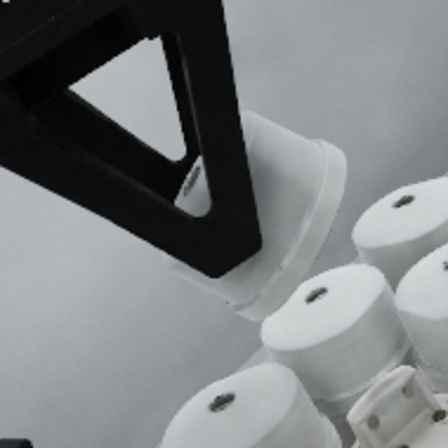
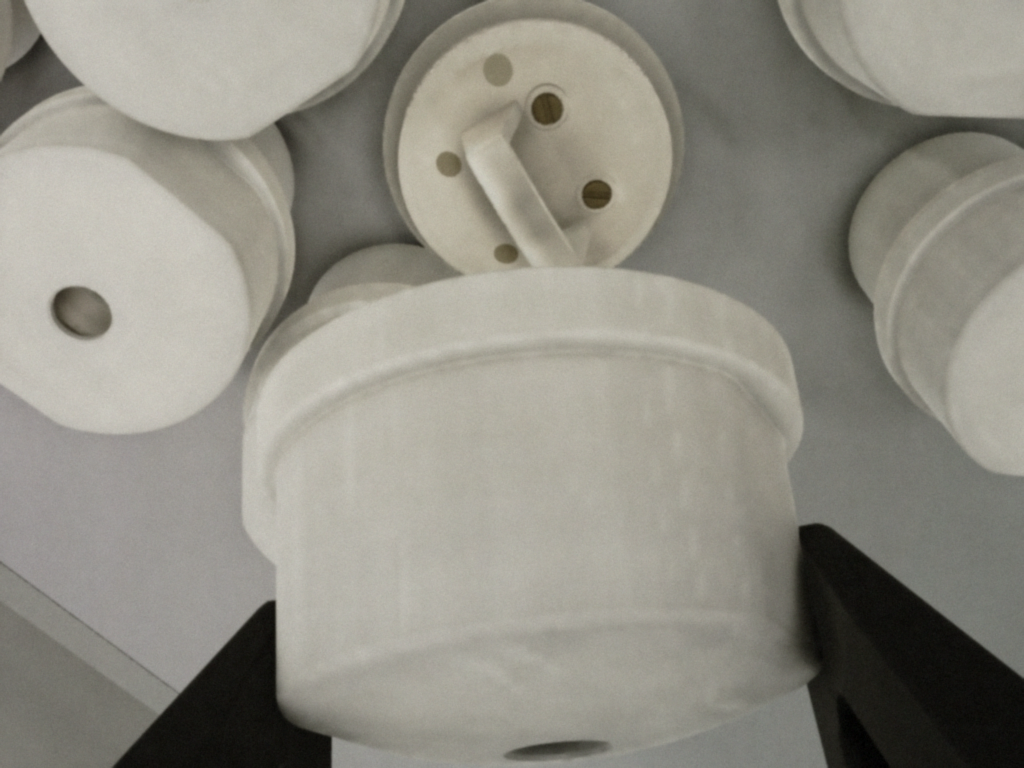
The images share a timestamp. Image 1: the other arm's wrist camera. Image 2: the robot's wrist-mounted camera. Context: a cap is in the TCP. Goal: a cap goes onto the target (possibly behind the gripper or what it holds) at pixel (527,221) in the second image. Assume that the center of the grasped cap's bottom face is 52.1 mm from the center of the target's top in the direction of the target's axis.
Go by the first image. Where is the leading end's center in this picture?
(295, 233)
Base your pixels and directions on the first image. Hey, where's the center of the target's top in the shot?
(378, 388)
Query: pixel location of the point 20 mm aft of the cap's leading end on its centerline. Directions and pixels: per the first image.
(229, 200)
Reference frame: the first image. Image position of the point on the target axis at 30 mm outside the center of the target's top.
(332, 302)
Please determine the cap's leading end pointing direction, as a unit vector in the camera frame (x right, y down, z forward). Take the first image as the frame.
[0.82, 0.46, 0.33]
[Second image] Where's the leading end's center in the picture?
(526, 414)
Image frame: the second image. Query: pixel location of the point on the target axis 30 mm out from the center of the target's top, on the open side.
(537, 312)
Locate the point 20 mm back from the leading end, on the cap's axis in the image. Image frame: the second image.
(545, 617)
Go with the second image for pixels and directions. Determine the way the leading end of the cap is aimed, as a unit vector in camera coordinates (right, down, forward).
[-0.08, -0.88, 0.47]
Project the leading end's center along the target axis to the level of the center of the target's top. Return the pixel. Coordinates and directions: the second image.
(513, 223)
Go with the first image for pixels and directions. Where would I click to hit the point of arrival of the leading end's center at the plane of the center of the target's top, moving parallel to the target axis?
(376, 384)
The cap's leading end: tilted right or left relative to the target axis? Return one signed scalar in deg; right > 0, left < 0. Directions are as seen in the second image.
-1
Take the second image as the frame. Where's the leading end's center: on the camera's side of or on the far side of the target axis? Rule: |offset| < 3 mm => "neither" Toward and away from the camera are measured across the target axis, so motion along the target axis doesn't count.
neither
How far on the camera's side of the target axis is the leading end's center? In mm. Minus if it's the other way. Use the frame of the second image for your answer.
-0.2
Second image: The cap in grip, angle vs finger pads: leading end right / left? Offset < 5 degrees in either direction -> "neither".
neither
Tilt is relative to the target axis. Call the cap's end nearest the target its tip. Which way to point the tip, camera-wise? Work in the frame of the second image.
Away from the camera.
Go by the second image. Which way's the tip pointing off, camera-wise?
Toward the camera.
